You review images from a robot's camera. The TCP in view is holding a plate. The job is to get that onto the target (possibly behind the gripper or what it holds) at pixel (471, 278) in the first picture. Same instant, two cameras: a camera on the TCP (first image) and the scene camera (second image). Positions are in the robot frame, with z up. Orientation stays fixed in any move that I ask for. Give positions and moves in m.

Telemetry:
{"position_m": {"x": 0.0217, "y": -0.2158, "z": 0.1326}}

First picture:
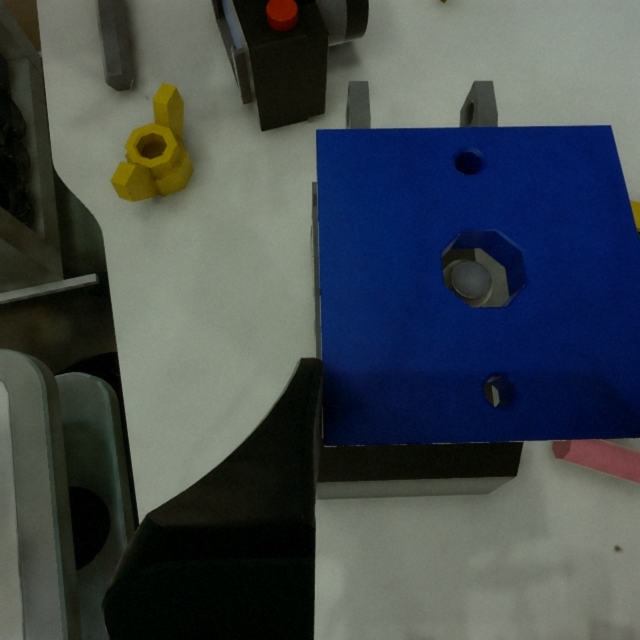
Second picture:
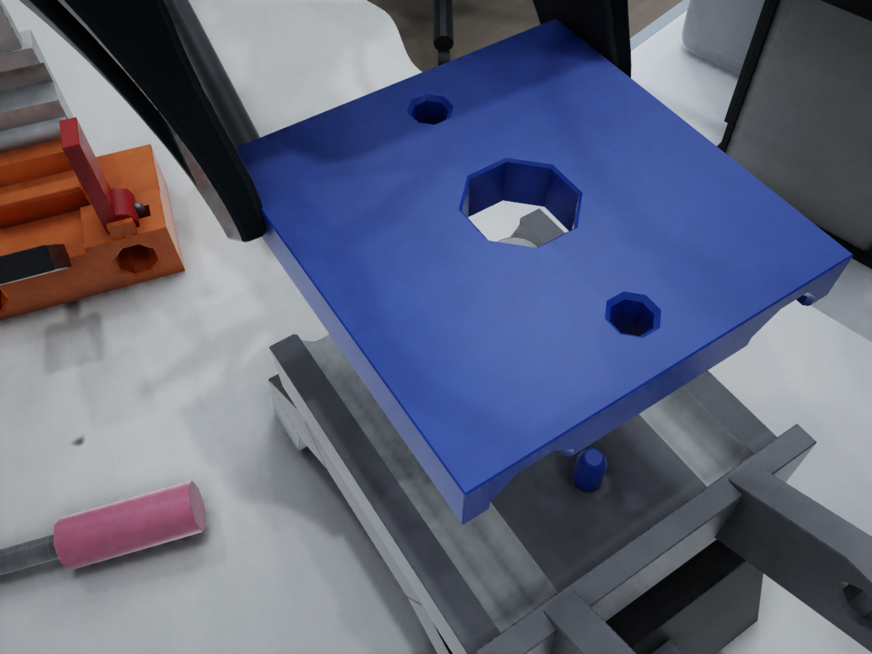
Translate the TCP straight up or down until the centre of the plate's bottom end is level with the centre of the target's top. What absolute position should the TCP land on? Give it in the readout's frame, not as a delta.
{"x": 0.0217, "y": -0.2158, "z": 0.1308}
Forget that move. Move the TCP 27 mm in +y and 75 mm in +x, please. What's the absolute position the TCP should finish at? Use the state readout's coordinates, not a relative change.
{"x": 0.0967, "y": -0.1888, "z": 0.1326}
